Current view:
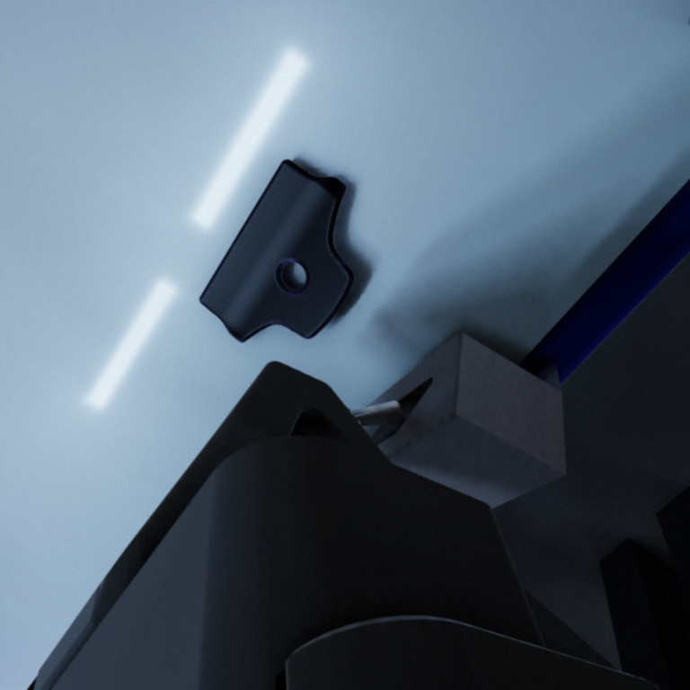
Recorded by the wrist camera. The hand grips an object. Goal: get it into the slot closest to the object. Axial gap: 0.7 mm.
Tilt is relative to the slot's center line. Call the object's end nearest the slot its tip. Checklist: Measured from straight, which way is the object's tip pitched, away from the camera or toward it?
The tip is pitched 2° toward the camera.
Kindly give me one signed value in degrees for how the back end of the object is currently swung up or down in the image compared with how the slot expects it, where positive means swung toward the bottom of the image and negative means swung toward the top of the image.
-2°
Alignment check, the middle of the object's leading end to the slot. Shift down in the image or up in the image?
Up
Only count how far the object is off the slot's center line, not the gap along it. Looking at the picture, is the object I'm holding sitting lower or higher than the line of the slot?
lower
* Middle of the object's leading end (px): [377, 446]
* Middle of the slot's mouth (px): [396, 417]
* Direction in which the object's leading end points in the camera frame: [0.83, 0.49, 0.26]
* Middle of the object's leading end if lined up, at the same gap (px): [393, 415]
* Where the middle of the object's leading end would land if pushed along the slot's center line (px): [379, 448]
